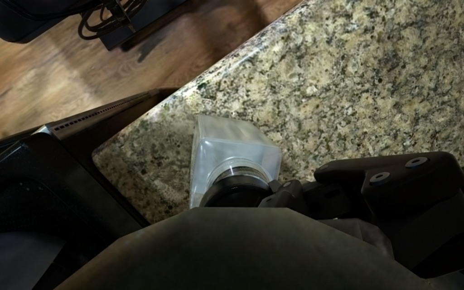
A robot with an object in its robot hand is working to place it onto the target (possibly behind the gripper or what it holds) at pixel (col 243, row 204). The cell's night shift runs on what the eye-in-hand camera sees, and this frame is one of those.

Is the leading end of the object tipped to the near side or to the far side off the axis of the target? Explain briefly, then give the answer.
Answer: If it were straight, the object would be seen about 33° from end-on
It's seen about 28° from end-on
Its rear end leans 33 - 28 = 5° to the near side, so its leading end points to the far side
So: Far side

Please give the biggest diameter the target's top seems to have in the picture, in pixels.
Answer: 68

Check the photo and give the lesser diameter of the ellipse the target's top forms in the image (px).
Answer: 60

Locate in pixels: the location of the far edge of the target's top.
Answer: (253, 231)

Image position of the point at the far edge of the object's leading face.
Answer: (250, 246)

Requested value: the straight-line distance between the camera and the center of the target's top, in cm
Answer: 18.4 cm

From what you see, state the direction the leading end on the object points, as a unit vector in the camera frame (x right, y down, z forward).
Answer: [-0.11, -0.21, 0.97]

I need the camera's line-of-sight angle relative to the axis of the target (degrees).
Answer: 31

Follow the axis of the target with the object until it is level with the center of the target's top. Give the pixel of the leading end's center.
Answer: (236, 205)
